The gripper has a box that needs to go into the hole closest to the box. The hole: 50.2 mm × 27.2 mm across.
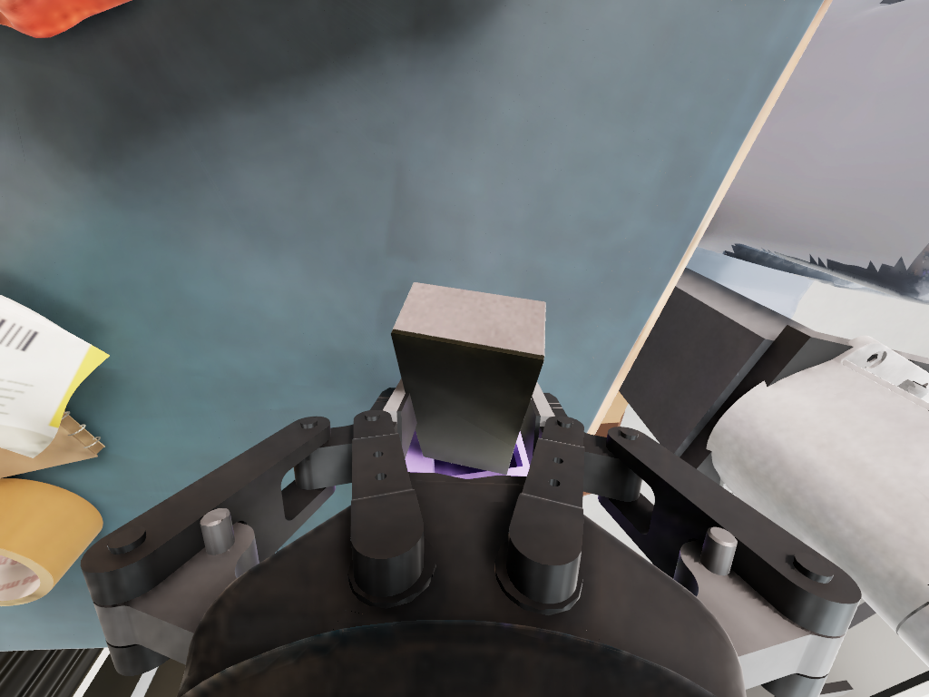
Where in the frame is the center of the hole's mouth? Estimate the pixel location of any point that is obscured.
(475, 448)
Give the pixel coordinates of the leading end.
(469, 444)
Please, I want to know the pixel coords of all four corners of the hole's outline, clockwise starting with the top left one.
(430, 432), (512, 421), (523, 466), (433, 478)
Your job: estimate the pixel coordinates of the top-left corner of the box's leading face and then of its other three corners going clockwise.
(434, 417), (512, 433), (506, 475), (423, 456)
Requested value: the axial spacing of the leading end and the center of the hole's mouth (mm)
1.4 mm
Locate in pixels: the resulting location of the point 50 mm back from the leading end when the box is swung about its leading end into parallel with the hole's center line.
(468, 404)
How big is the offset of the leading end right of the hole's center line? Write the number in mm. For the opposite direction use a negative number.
-3.5
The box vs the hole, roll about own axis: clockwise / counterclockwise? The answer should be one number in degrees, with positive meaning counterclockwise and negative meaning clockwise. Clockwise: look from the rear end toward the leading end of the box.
-20
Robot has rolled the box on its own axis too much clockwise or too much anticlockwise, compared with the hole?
clockwise
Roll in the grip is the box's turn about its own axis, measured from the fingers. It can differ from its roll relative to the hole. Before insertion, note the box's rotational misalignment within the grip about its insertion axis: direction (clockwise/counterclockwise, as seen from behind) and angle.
Clockwise, 10°
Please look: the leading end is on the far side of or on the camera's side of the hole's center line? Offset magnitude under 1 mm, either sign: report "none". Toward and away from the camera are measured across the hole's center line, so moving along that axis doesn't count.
far side
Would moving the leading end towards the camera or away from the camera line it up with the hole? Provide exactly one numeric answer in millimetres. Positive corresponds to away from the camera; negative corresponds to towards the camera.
-1.7
